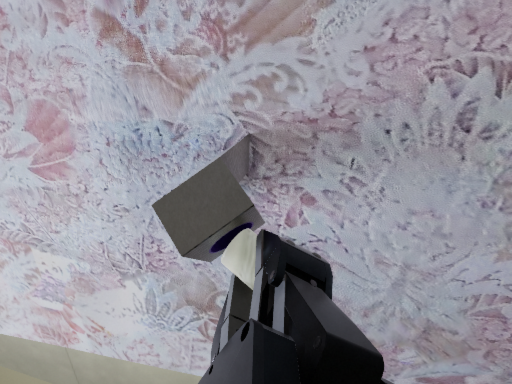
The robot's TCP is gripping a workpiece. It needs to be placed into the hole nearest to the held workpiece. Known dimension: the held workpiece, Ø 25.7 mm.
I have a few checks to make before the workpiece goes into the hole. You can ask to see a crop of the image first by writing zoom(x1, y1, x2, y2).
zoom(160, 190, 260, 290)
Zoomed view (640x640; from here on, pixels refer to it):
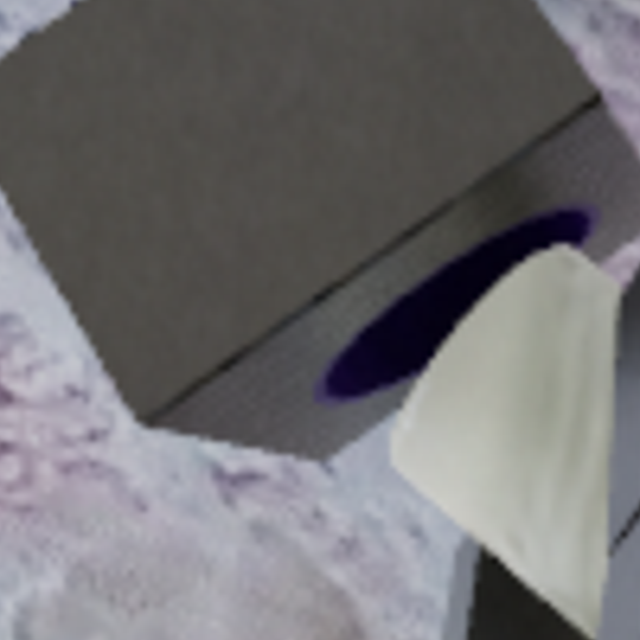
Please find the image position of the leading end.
(476, 348)
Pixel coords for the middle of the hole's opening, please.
(459, 305)
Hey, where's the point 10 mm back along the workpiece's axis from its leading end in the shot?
(557, 416)
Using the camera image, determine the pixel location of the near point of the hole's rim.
(437, 271)
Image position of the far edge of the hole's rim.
(478, 335)
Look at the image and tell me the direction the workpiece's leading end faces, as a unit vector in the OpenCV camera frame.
[-0.77, -0.58, 0.27]
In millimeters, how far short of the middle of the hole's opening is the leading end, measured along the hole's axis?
3.8 mm
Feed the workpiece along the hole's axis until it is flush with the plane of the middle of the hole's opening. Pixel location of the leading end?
(453, 314)
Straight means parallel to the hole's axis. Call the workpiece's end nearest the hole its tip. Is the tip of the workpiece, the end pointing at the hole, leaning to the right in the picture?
No
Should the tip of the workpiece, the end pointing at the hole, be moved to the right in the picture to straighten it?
Yes
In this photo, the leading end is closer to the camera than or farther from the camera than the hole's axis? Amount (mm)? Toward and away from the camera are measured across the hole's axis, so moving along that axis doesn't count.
Unclear from this view: probably between 1.0 mm closer and 10.0 mm farther. A closer look or another angle would help.
